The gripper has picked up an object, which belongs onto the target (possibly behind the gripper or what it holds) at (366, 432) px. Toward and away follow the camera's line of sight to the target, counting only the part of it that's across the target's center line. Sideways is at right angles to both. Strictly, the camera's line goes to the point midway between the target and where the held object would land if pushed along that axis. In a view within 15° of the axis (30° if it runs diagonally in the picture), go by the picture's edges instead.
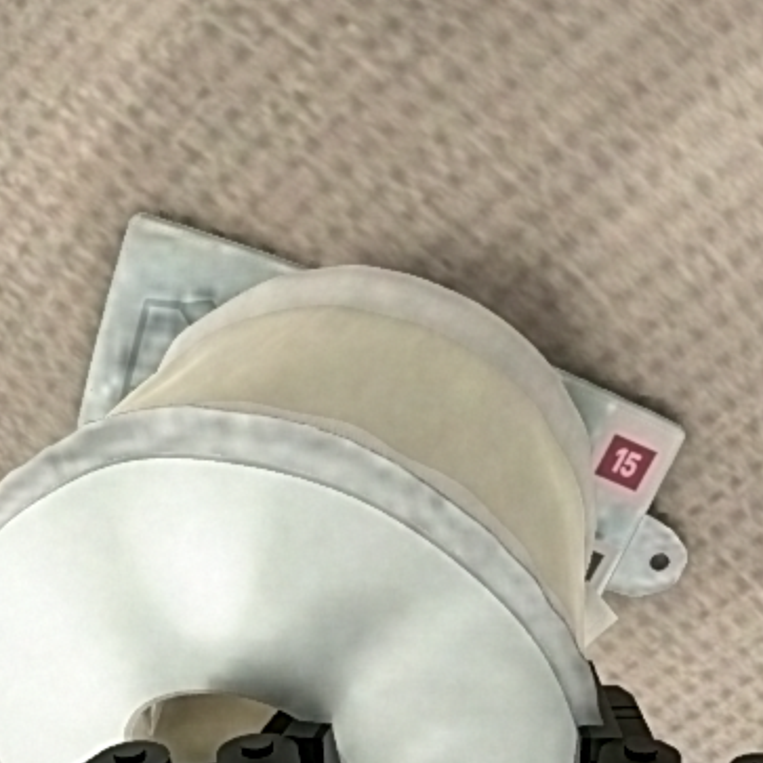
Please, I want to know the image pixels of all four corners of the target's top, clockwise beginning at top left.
(126, 212), (695, 430), (580, 636), (70, 453)

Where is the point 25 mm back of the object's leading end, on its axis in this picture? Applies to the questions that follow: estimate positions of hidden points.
(320, 546)

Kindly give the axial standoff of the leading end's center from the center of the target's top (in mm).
22.0

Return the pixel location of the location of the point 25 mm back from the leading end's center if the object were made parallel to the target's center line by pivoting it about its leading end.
(330, 538)

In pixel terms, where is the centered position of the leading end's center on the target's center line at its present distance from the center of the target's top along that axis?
(356, 458)

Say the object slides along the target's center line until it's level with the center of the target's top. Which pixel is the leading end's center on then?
(355, 469)

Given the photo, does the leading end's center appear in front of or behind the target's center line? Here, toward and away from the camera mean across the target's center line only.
Behind

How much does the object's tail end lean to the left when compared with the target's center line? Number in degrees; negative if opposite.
4

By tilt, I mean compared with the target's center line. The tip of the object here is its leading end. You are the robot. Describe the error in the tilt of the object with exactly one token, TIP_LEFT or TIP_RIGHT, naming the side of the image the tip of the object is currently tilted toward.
TIP_RIGHT

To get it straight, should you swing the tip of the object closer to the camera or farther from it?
farther

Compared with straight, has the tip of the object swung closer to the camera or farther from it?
closer
